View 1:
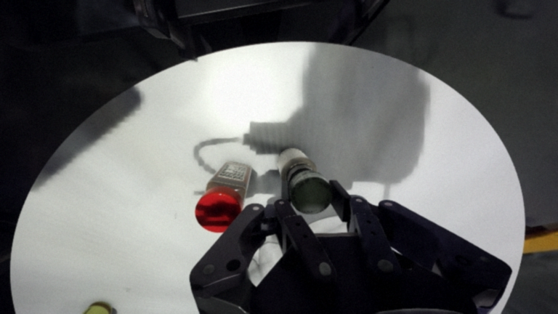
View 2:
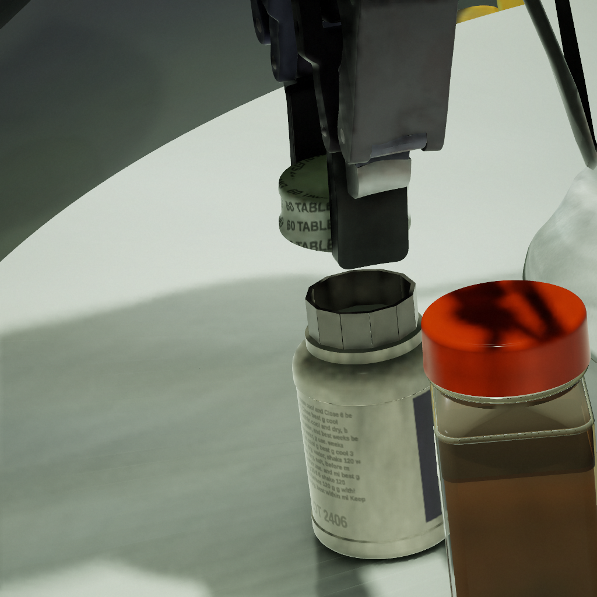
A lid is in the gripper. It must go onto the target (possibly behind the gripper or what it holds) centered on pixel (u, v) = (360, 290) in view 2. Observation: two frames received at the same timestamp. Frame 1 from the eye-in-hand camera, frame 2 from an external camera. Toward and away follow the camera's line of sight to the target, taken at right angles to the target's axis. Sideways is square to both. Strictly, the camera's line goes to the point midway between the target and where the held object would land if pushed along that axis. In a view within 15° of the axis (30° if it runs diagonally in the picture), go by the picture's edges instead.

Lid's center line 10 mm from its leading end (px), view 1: (310, 194)

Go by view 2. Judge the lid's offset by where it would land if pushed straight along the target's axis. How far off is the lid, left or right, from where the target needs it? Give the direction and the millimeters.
2.2 mm left

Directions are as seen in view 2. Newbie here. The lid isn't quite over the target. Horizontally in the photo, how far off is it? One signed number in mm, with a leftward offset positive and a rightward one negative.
+2.2 mm

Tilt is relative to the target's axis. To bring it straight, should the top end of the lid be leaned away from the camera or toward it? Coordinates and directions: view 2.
Lean it 3 degrees away from the camera.

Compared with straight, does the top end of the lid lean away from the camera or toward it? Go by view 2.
toward
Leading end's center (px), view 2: (345, 223)

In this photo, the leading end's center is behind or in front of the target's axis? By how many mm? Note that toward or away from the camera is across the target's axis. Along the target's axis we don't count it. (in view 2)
0.8 mm in front
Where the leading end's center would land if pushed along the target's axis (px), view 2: (353, 292)
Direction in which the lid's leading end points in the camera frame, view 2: [0.04, 0.89, 0.46]
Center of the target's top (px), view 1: (303, 182)
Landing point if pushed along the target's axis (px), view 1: (303, 180)
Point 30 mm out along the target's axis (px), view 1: (311, 194)
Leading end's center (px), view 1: (308, 188)
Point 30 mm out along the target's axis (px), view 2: (349, 198)
